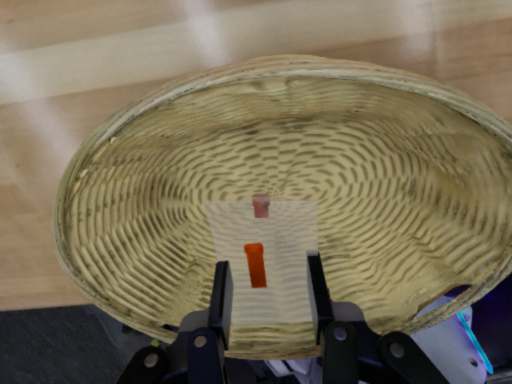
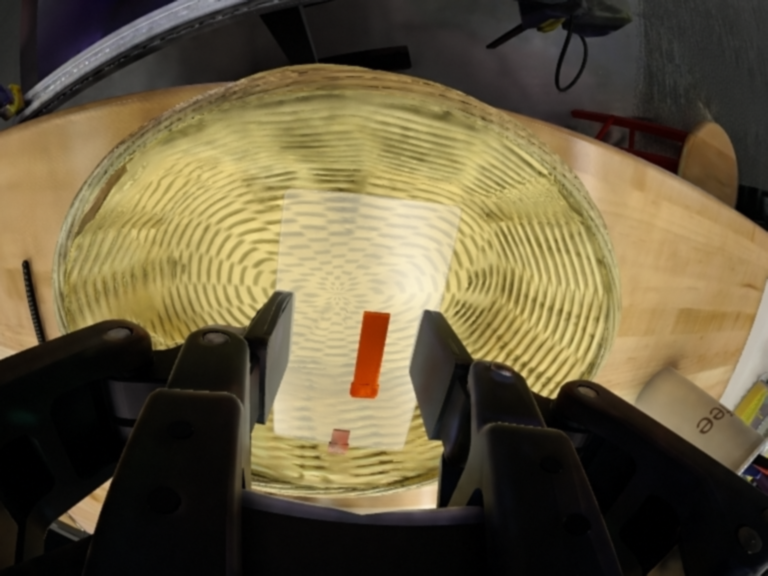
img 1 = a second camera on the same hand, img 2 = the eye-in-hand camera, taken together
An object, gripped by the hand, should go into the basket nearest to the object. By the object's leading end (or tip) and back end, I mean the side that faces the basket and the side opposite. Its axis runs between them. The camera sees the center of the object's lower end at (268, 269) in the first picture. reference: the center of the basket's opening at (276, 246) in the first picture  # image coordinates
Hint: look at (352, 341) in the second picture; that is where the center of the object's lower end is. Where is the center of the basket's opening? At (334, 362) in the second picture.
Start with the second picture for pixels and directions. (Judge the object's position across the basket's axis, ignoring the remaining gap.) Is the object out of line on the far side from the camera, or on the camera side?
On the camera side, 11.1 mm.

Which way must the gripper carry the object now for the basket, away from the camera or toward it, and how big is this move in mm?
Away from the camera, 11.1 mm.

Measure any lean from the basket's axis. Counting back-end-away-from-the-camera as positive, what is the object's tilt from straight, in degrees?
-5 degrees

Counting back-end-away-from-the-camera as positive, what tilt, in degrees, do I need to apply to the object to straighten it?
5 degrees

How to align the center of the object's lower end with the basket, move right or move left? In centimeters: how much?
0.60 cm left

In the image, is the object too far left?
No

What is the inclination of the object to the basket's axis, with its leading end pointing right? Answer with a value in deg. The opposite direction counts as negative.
0
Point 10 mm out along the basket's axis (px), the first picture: (276, 259)
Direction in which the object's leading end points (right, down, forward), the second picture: [-0.11, -0.31, 0.94]
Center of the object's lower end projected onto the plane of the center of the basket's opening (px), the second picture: (352, 334)
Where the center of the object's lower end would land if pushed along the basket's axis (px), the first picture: (268, 264)
